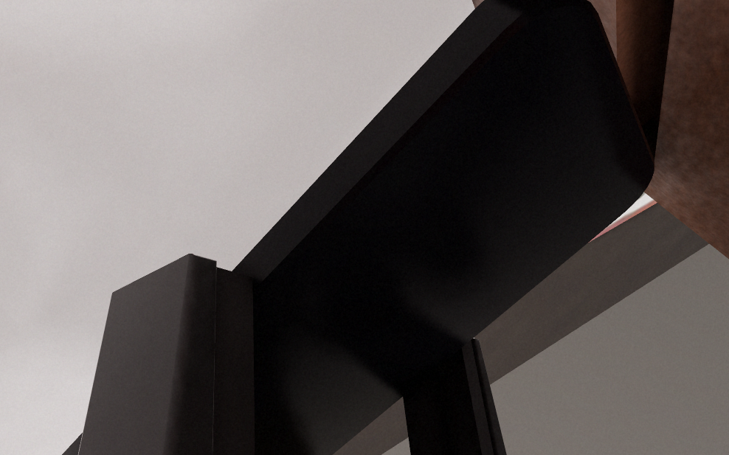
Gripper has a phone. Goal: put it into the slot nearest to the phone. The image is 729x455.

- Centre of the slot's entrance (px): (639, 72)
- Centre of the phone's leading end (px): (618, 92)
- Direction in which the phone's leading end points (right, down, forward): [0.69, -0.67, -0.28]
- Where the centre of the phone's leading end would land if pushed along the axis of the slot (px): (644, 70)

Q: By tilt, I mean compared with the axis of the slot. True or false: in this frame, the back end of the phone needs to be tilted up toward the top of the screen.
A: True

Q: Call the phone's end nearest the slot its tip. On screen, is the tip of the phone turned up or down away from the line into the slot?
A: up

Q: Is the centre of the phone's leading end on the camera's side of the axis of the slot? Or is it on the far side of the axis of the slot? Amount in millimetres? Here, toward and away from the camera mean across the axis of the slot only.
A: Camera's side, 2.0 mm

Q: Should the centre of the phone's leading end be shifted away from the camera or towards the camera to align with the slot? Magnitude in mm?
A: Away, 2.0 mm

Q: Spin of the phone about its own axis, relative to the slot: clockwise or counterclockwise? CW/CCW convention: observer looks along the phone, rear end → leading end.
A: Counterclockwise

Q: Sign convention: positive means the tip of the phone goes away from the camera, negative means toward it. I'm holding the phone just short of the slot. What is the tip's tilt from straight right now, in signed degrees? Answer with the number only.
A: -9

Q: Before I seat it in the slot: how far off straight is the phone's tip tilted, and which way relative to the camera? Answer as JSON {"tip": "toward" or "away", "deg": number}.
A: {"tip": "toward", "deg": 9}
